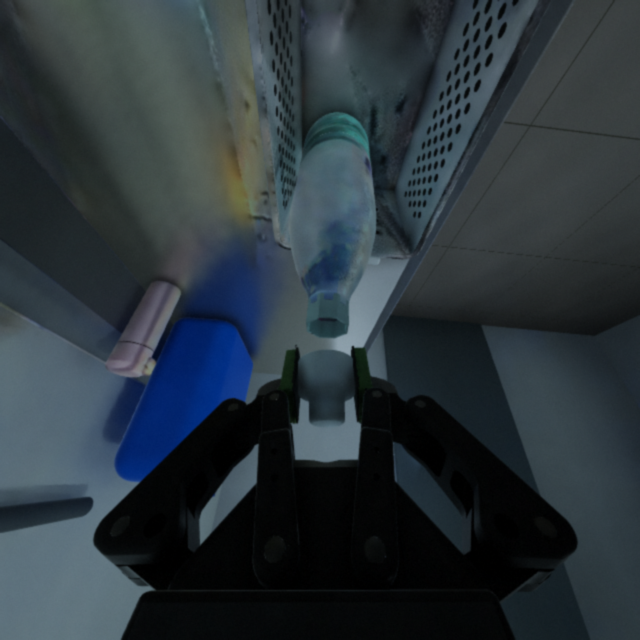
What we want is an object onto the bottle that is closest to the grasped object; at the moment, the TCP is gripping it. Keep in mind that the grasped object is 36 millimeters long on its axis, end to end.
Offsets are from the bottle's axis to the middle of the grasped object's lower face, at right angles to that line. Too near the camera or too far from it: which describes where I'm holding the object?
Too far from it.

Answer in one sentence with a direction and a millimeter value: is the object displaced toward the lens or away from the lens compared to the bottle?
It is displaced 3.2 mm away from the lens.

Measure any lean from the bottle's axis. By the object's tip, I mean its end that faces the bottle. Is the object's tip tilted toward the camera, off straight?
No.

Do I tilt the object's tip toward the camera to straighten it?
Yes.
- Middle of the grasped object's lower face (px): (326, 362)
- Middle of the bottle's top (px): (327, 328)
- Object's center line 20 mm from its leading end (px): (326, 394)
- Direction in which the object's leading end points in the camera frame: [0.00, -0.81, 0.59]
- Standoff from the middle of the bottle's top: 22.4 mm
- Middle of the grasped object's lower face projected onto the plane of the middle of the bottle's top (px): (327, 330)
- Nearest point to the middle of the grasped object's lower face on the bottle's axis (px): (325, 360)
